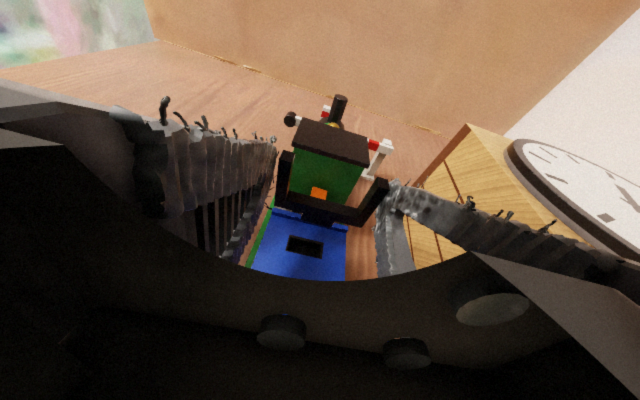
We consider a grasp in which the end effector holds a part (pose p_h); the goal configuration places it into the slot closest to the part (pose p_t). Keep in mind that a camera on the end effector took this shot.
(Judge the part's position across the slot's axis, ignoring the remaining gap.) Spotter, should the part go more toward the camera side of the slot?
Yes
